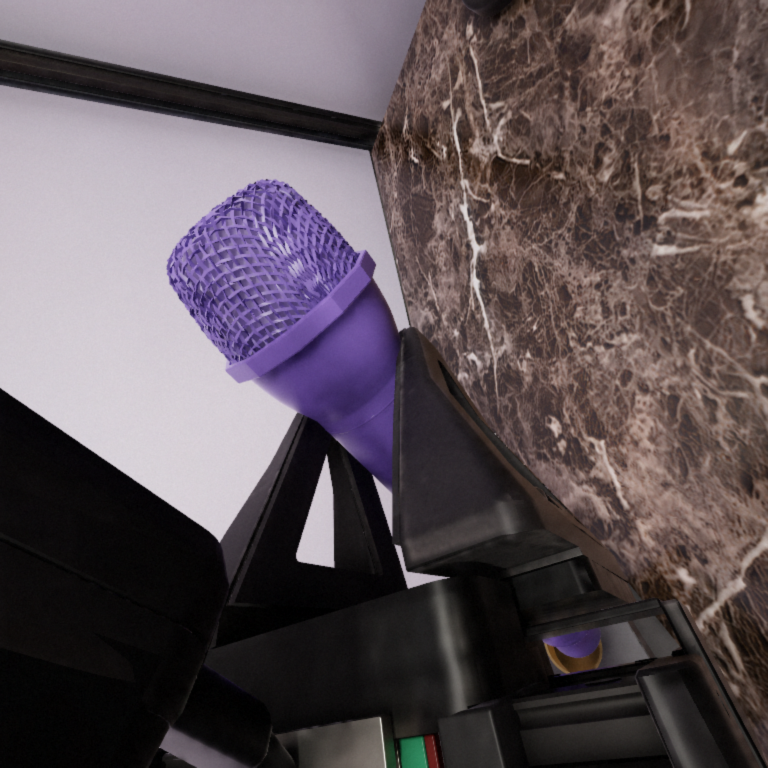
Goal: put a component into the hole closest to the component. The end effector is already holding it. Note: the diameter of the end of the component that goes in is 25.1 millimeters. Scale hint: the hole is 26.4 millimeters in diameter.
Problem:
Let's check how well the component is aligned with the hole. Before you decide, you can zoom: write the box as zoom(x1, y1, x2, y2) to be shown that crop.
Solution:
zoom(530, 590, 660, 720)
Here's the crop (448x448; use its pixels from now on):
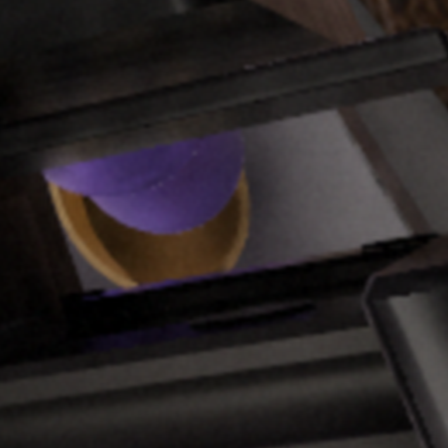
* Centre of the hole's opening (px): [144, 181]
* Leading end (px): [154, 139]
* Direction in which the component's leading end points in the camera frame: [0.58, 0.70, 0.41]
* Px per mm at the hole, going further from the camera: 7.6
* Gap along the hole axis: 16 mm
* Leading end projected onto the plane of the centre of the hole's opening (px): [187, 158]
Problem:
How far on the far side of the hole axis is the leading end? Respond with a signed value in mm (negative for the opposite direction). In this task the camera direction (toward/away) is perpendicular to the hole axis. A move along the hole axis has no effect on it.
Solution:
-5
